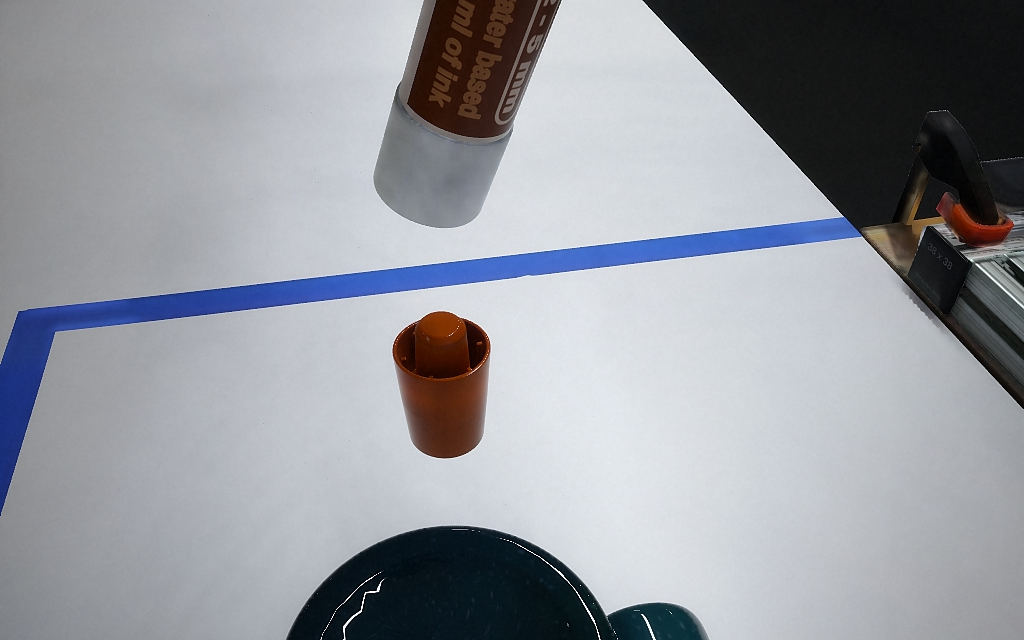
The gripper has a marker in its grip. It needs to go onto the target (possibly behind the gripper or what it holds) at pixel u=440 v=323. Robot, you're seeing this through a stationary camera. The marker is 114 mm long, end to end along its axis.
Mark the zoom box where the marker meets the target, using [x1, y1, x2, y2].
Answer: [210, 0, 680, 470]
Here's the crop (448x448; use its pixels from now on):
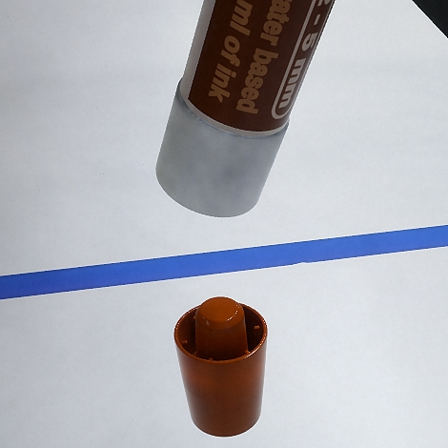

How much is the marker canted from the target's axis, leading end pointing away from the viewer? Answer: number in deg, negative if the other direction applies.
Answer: 7

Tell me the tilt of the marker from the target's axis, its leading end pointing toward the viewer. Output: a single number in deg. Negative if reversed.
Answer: -7

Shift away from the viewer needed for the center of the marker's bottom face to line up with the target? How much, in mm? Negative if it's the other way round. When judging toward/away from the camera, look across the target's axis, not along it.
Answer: -2

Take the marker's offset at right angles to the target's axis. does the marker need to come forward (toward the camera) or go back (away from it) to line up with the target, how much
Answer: forward, 2 mm

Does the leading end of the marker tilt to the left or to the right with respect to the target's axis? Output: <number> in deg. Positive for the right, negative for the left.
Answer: -17

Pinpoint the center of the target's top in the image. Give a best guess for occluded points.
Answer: (219, 308)

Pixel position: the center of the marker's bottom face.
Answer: (208, 181)

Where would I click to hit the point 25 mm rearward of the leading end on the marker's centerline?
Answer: (251, 51)

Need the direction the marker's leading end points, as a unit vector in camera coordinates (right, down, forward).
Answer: [-0.32, 0.66, 0.68]

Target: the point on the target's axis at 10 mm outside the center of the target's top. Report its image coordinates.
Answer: (217, 266)

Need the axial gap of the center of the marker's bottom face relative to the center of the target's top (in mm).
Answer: 27 mm

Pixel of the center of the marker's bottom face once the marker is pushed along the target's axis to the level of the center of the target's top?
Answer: (215, 302)

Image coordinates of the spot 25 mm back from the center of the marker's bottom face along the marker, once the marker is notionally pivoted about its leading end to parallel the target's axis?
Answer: (199, 35)
